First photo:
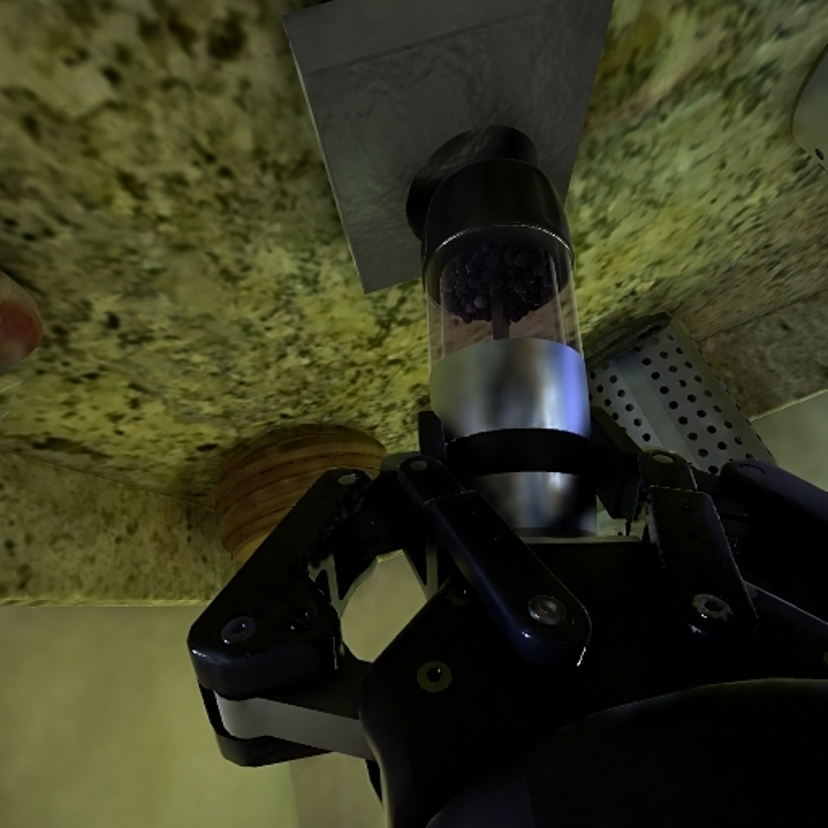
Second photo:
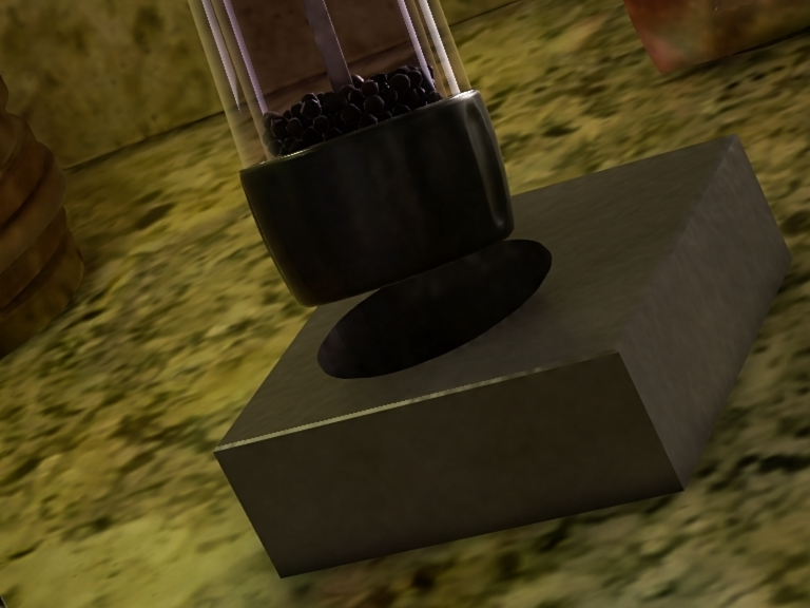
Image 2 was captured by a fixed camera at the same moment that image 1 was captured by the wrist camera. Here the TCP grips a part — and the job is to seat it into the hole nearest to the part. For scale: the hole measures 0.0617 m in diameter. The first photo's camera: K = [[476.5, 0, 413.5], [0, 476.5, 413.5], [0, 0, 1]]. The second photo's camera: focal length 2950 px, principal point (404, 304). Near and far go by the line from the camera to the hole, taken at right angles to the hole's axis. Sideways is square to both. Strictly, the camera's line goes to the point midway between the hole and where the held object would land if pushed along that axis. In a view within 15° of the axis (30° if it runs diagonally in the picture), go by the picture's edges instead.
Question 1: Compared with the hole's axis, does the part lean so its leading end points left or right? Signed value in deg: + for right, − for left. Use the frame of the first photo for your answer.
17
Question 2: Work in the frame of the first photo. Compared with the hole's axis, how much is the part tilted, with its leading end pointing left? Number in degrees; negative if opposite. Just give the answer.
-17
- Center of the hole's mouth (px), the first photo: (473, 195)
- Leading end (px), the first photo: (490, 211)
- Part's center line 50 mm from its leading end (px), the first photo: (499, 308)
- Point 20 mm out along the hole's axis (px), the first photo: (489, 226)
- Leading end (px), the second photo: (408, 272)
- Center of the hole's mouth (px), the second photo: (433, 307)
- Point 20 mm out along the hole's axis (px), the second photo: (398, 236)
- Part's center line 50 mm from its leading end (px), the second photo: (337, 72)
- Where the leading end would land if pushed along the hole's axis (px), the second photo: (429, 314)
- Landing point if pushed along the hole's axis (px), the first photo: (480, 192)
